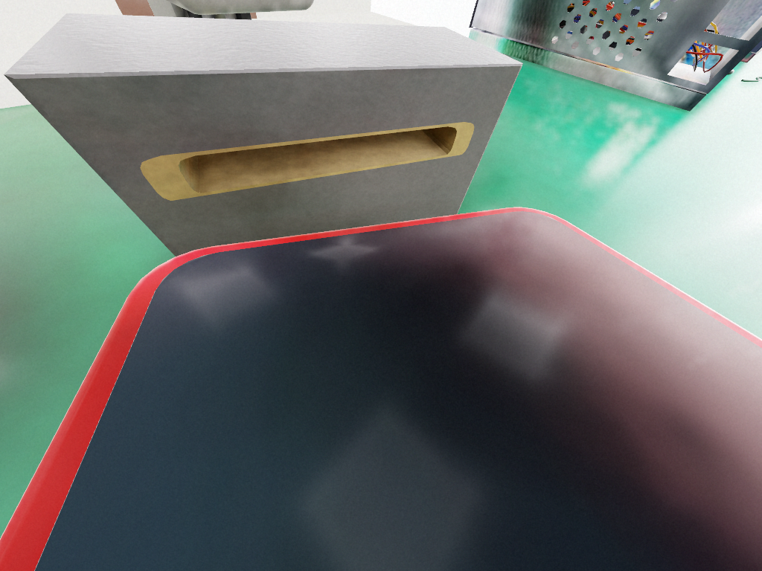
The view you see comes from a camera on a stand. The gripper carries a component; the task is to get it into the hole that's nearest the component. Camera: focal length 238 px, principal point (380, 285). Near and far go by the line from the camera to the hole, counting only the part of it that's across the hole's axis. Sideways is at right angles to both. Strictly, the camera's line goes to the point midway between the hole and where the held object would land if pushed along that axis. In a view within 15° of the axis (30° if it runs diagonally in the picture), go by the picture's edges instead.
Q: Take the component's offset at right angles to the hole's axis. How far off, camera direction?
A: 3.3 mm too close to the camera.

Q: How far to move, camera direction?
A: 3.3 mm away from the camera.

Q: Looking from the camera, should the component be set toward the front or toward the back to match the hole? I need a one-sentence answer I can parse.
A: It should be set toward the back.

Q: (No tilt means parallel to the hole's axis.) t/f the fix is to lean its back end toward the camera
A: false

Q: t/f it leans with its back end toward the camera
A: true

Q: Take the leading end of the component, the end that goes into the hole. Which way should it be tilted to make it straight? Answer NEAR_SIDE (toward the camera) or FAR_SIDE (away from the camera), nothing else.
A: NEAR_SIDE

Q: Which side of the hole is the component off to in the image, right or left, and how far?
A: Left, 2.1 mm

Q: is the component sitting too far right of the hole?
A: no

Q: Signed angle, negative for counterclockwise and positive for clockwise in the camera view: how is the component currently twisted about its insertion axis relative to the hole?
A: 2°

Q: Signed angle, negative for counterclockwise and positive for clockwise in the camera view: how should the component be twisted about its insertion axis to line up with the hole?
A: -2°

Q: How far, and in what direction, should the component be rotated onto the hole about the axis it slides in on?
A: 2 degrees counterclockwise
